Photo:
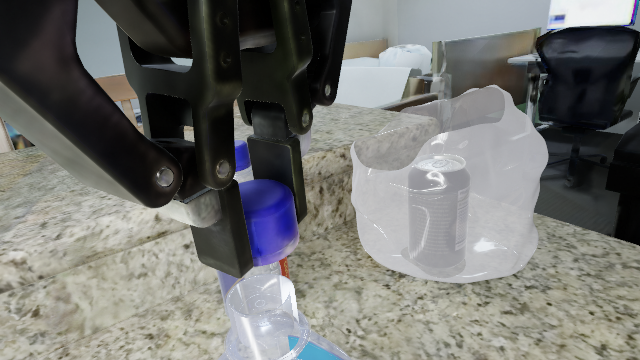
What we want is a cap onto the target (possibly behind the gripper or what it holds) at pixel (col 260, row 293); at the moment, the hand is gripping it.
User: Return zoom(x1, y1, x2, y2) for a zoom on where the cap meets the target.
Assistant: zoom(130, 150, 340, 360)
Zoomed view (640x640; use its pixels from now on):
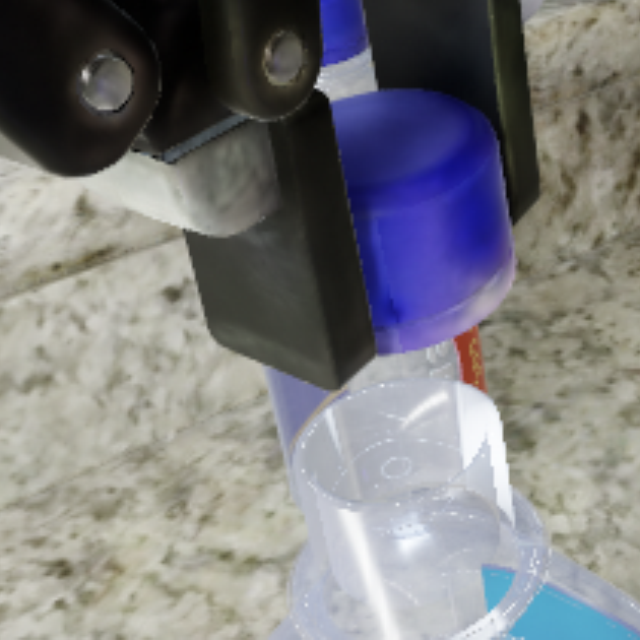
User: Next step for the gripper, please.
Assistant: Tilt the cap's rear end 6 deg farther from the camera, pivoting on its bottom. Shift the cap 4 mm left and 17 mm closer to the camera. Then push it straight on.
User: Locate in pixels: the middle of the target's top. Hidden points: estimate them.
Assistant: [397, 437]
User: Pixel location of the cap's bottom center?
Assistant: [400, 277]
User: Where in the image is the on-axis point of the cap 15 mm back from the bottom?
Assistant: [381, 182]
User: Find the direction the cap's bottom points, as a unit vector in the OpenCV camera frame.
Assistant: [0.08, 0.88, 0.47]
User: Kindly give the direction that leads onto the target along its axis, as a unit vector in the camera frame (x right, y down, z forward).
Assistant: [0.09, 0.92, 0.37]
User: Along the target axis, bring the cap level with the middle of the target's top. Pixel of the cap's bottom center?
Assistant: [414, 355]
